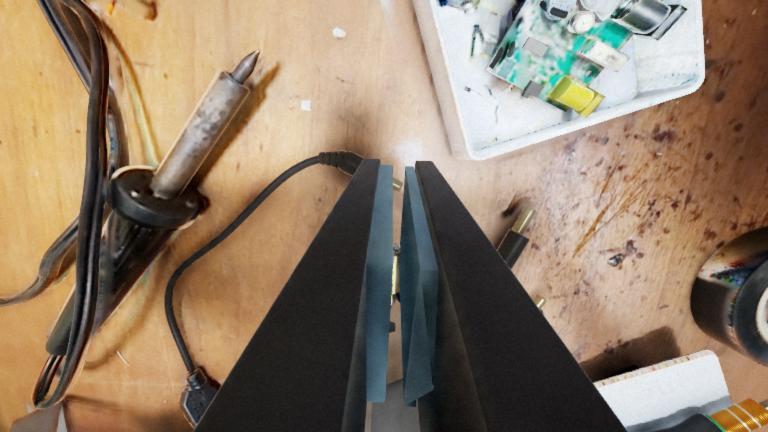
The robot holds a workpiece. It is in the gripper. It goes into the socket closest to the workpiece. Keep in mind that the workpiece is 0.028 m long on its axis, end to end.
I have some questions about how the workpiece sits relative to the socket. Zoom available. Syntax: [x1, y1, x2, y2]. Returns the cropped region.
[290, 220, 460, 390]
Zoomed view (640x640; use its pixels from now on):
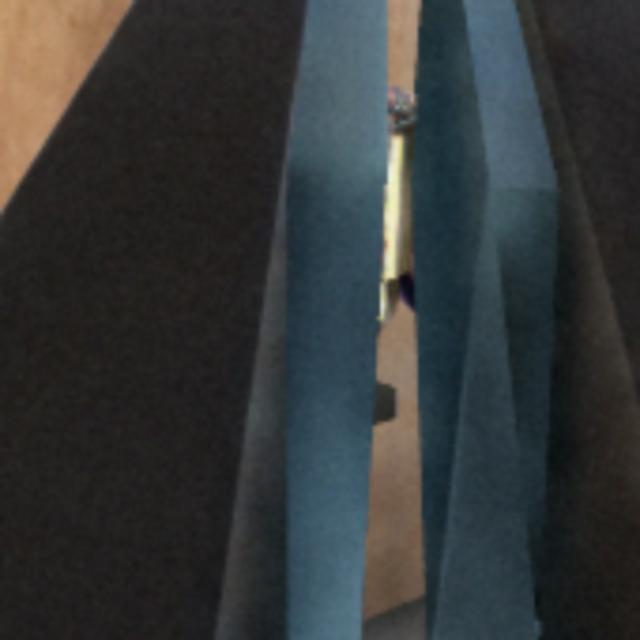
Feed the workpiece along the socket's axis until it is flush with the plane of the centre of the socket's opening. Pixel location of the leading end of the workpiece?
[378, 359]
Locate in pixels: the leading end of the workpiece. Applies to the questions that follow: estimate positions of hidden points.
[380, 326]
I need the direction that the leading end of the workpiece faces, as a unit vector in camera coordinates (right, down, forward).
[-0.01, 0.78, 0.63]
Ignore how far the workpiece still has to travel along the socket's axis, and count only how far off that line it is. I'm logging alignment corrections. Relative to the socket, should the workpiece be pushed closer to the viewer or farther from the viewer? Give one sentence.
It should be pushed closer to the viewer.
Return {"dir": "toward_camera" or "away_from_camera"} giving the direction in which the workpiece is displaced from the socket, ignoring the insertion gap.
{"dir": "away_from_camera"}
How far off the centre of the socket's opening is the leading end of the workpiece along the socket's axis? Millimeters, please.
3.3 mm
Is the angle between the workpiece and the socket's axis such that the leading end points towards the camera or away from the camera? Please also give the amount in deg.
25.9 degrees away
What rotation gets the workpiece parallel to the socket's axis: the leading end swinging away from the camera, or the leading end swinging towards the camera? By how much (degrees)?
25.9 degrees towards
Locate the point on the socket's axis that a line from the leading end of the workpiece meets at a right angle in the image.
[359, 365]
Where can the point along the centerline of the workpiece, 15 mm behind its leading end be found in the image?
[386, 221]
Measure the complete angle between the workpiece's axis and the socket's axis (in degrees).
25.9
